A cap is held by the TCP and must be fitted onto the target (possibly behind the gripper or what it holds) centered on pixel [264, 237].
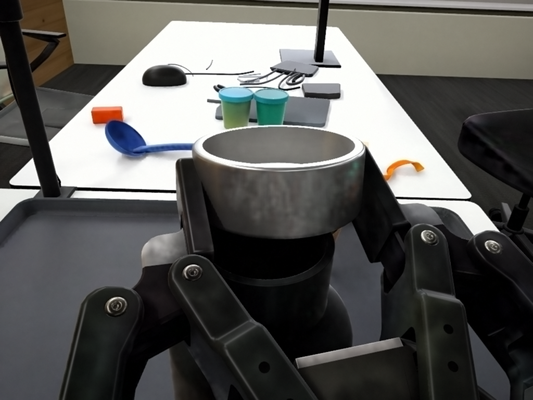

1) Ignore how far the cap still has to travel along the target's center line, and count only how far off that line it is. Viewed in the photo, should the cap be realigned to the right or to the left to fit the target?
Left
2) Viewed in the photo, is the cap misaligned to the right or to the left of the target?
Right
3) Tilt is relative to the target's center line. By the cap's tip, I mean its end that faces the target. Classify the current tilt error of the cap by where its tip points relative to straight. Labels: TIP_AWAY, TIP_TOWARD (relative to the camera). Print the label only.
TIP_TOWARD
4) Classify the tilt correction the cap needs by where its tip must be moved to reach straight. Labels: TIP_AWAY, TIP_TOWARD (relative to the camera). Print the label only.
TIP_AWAY
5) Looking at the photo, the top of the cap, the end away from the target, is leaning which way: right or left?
left
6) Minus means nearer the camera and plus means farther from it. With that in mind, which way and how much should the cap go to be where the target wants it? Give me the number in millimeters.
-8 mm
